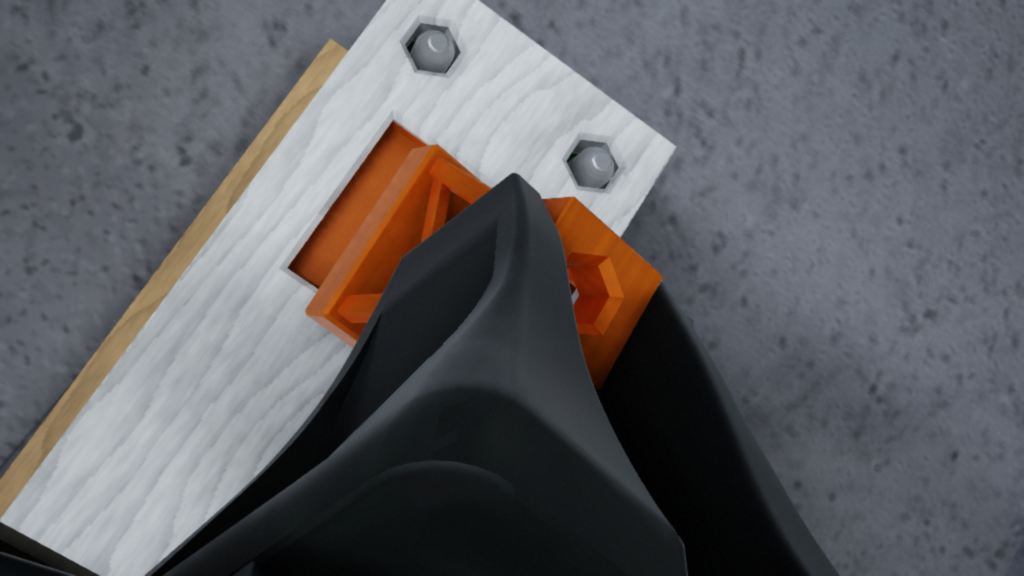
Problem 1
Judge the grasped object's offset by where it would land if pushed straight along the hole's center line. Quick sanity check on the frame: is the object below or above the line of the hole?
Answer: Below

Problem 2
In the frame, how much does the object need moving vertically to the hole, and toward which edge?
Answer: 8.9 mm, toward the top edge

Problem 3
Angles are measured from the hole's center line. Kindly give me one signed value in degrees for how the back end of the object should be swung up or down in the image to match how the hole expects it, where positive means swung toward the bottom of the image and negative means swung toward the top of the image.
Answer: -9°

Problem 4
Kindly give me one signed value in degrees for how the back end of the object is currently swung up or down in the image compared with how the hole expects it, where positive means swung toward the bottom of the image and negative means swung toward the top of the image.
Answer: +9°

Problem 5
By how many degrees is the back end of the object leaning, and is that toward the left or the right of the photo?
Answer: 16°, toward the right.
